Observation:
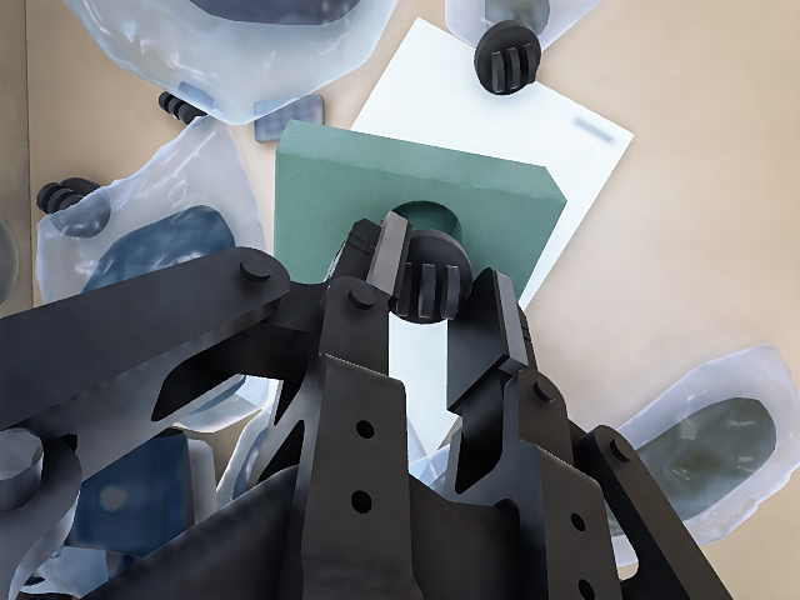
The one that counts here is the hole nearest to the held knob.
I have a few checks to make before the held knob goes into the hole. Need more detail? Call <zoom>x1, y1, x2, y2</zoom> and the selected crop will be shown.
<zoom>320, 170, 510, 360</zoom>
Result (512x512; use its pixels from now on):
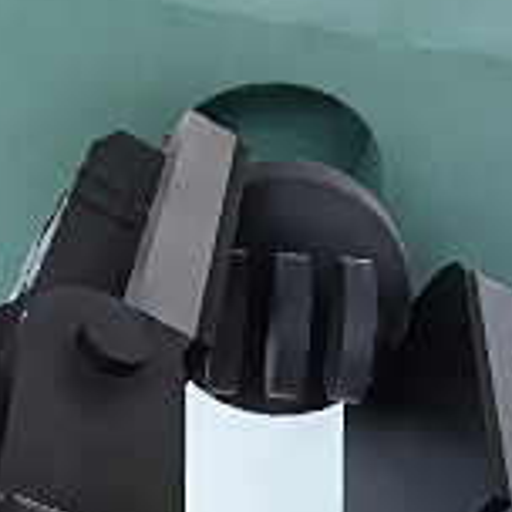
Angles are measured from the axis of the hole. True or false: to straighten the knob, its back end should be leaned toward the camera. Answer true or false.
false
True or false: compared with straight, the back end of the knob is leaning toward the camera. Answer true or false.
true
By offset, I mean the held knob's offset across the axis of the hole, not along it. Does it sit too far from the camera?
Yes.
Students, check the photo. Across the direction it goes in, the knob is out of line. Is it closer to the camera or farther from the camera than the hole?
Farther
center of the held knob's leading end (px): [279, 274]
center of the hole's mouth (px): [267, 187]
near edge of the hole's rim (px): [255, 83]
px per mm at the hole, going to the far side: 7.1
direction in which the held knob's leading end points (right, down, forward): [-0.01, -0.43, 0.90]
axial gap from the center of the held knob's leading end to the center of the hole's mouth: 14.8 mm
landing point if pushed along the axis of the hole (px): [270, 199]
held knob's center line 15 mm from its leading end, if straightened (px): [290, 364]
